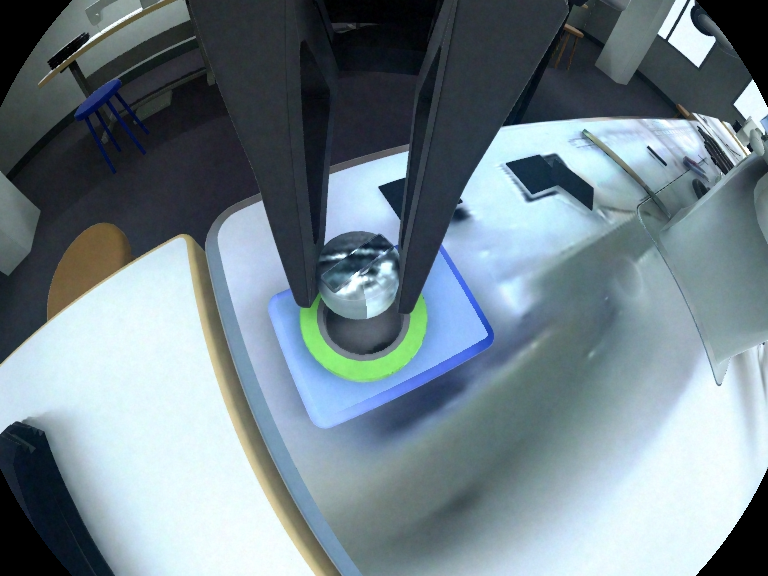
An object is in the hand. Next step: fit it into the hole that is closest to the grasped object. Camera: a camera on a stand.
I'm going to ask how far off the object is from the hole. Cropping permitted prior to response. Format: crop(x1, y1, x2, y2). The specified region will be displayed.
crop(250, 170, 480, 400)
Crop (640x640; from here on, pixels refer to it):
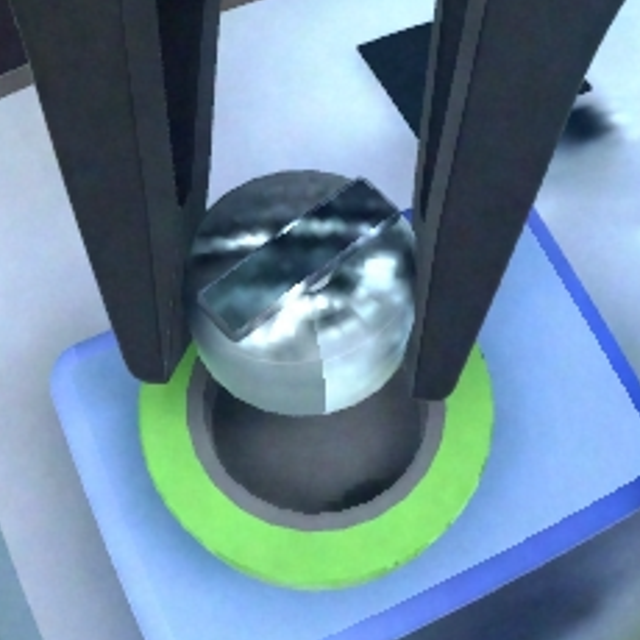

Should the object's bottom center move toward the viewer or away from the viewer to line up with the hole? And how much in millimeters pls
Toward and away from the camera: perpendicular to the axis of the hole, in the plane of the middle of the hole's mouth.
Toward, 8.1 mm

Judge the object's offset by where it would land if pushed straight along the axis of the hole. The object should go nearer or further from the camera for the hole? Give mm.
Nearer, 8.1 mm.

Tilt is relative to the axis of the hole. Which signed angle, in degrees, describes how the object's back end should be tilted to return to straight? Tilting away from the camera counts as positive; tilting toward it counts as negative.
-3°

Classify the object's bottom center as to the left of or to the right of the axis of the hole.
Left

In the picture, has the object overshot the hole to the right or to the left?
It has overshot to the left.
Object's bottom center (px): (302, 312)
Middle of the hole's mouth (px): (315, 401)
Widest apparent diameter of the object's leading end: 223 px
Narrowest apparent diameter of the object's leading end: 200 px
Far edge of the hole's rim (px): (312, 297)
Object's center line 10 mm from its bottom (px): (301, 264)
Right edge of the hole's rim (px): (429, 397)
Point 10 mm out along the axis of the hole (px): (315, 369)
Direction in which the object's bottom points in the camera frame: [-0.06, 0.42, 0.90]
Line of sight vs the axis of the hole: 17 degrees
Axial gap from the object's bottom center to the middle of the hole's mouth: 4.6 mm
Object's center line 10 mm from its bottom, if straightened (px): (301, 269)
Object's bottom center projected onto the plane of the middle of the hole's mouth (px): (303, 329)
